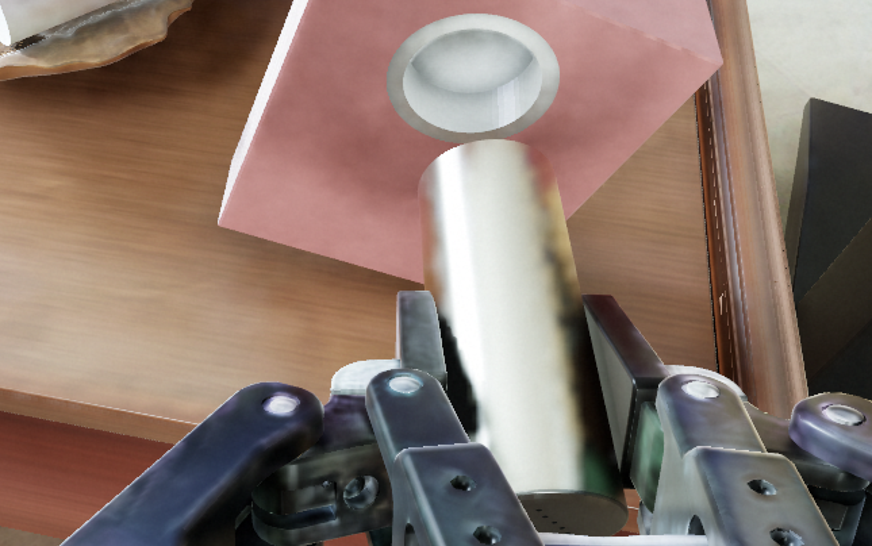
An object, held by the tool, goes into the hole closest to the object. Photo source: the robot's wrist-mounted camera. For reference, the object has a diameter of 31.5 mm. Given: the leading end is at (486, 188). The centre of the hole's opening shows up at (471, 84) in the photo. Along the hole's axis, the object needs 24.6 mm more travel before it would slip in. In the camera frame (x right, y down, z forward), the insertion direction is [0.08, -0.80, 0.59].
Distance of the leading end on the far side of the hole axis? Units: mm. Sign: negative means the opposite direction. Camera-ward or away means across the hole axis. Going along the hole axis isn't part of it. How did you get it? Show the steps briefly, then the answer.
Leading end at (486, 188), hole at (471, 84)
Gap along the axis ≈ 24.6 mm
Pushed straight in, it lands at (484, 113)
Its miss has a component of 29.4 px to the far side
Scale that way ≈ 3.03 px/mm
Offset = 29.4 / 3.03 = 9.7 mm
Answer: 9.7
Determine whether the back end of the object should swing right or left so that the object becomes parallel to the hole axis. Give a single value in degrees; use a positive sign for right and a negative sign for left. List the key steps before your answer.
Leading end at (486, 188)
50 mm back along its center line: (513, 382)
If it were straight, that would be at (490, 384)
The difference has a component of 23.4 px right
At about 5.26 px/mm, that's 23.4 / 5.26 = 4.4 mm
Its back end leans asin(4.4 / 50) = 5° that way, so its leading end points left
Answer: -5
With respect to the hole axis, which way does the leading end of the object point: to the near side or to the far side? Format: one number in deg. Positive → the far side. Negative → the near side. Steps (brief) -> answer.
Leading end at (486, 188)
50 mm back along its center line: (513, 382)
If it were straight, that would be at (490, 384)
The difference has a component of 2.0 px to the near side
At about 2.38 px/mm, that's 2.0 / 2.38 = 0.8 mm
Its back end leans asin(0.8 / 50) = 1° that way, so its leading end points to the far side
Answer: 1
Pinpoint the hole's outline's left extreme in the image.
(403, 87)
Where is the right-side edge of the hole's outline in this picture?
(541, 81)
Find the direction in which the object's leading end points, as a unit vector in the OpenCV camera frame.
[-0.01, -0.79, 0.62]
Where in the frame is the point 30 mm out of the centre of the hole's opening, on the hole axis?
(472, 178)
